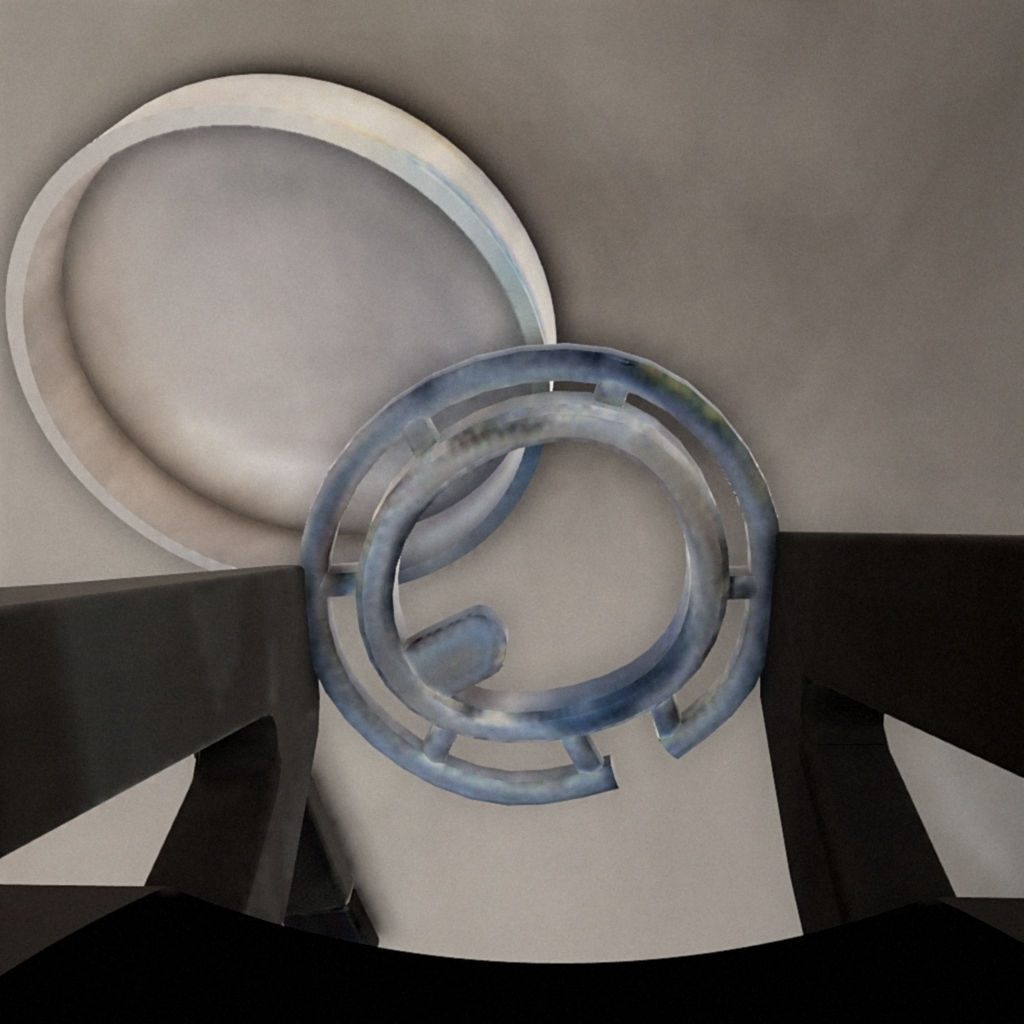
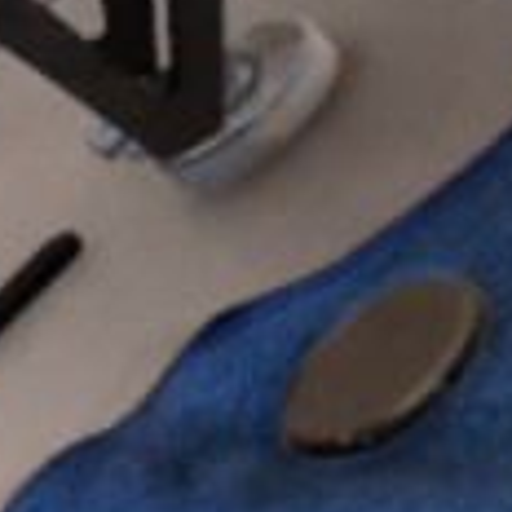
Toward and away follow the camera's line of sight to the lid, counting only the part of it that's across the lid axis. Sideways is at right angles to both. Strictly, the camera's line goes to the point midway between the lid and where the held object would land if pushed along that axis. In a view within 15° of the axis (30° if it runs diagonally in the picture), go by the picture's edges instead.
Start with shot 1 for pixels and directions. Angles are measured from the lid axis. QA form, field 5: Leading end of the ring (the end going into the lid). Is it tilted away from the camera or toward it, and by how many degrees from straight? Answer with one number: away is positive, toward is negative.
15°

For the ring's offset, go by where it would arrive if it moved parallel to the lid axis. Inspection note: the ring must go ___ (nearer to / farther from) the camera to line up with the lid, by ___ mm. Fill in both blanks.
Nearer to, 1 mm

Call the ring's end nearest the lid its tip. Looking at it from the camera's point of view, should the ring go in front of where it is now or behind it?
front

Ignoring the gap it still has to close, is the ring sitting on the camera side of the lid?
No

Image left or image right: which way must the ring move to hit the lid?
Image left

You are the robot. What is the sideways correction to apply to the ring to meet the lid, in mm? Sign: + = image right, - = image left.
-27 mm

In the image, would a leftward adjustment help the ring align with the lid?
Yes
